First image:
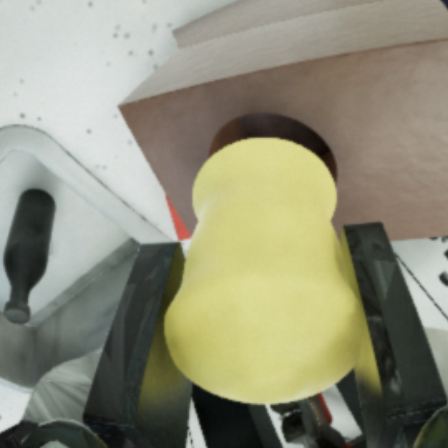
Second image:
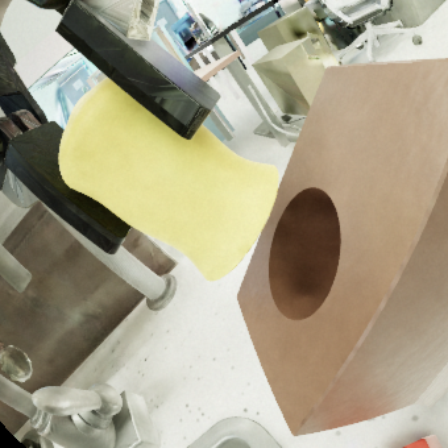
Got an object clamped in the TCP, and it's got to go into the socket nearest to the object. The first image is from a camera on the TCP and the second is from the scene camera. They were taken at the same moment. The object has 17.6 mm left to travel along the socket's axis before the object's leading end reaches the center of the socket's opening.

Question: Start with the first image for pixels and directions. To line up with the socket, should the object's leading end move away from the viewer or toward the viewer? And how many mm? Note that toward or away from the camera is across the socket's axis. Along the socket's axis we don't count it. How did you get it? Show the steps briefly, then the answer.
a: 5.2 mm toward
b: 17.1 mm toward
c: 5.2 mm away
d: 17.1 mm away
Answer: The first image: leading end at [264, 201], socket at [271, 170]
The second image: leading end at [238, 221], socket at [298, 252]
Let g be the gap along the axis, d the offset away from the first image's camera, and s the offset to the right in the first image
s ≈ 1.0 mm
In the first image it looks 7.6 mm out along the axis: 0.65 g + 0.76 d - 0.01 s = 7.6
In the second image it looks 16.3 mm out along the axis: 0.87 g - 0.25 d - 0.42 s = 16.3
Solving: g = 17.7 mm, d = -5.2 mm
Answer: c
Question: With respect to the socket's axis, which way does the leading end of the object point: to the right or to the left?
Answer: left
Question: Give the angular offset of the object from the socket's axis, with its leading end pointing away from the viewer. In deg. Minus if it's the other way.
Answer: +12
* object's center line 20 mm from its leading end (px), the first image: [264, 259]
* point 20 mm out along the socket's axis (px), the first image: [253, 220]
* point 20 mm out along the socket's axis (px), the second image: [227, 238]
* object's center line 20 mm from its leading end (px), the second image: [171, 178]
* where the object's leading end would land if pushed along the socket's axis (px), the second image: [298, 235]
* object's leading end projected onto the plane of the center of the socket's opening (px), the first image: [279, 158]
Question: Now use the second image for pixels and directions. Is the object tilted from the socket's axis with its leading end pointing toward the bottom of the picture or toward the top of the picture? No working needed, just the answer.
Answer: down
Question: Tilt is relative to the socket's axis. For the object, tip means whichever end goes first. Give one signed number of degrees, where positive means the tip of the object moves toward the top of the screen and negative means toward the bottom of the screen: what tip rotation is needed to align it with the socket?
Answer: 16
